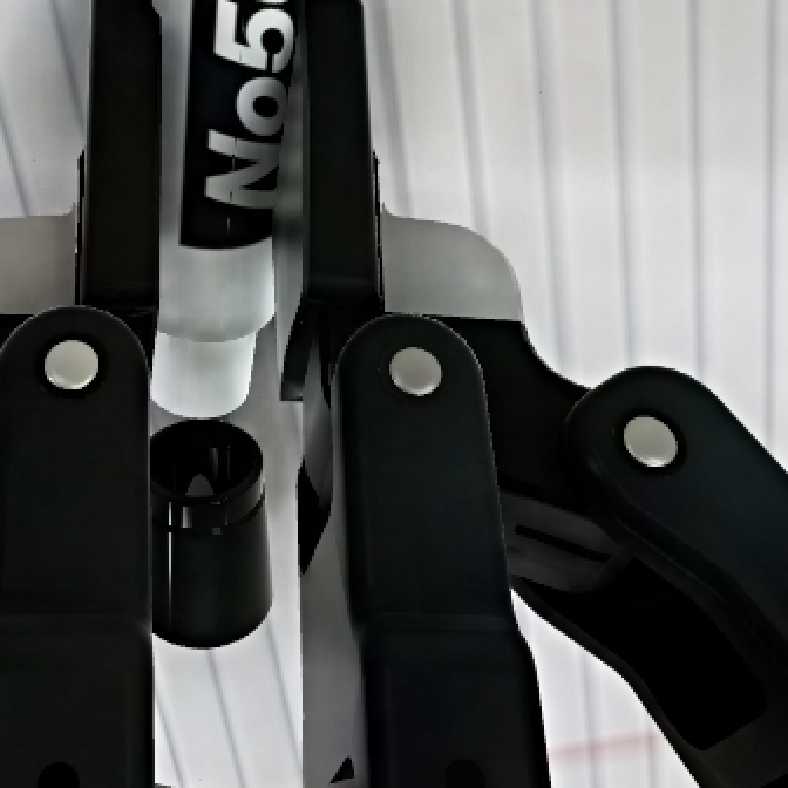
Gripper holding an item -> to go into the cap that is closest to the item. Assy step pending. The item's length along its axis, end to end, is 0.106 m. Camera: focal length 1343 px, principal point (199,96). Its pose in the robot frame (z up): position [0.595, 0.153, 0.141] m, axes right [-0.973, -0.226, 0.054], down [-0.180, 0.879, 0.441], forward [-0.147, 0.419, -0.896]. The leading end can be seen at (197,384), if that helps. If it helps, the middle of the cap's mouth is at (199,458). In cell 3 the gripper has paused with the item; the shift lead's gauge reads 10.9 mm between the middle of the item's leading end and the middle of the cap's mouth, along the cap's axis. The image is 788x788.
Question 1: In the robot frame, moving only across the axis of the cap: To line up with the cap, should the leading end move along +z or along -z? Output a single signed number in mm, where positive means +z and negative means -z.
0

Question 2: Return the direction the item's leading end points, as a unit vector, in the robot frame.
[-0.18, 0.98, -0.01]

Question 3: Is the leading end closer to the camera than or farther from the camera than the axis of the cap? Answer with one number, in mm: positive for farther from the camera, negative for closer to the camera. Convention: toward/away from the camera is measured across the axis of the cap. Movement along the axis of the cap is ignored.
0

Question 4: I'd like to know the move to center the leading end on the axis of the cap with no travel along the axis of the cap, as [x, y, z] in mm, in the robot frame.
[0.1, 0.0, 0.4]

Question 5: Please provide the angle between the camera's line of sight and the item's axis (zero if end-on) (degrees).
51.3

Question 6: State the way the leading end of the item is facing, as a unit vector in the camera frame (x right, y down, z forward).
[-0.05, 0.89, 0.45]

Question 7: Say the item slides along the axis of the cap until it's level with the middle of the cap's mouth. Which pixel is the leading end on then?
(200,456)

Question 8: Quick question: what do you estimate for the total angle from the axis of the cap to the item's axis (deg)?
4.4
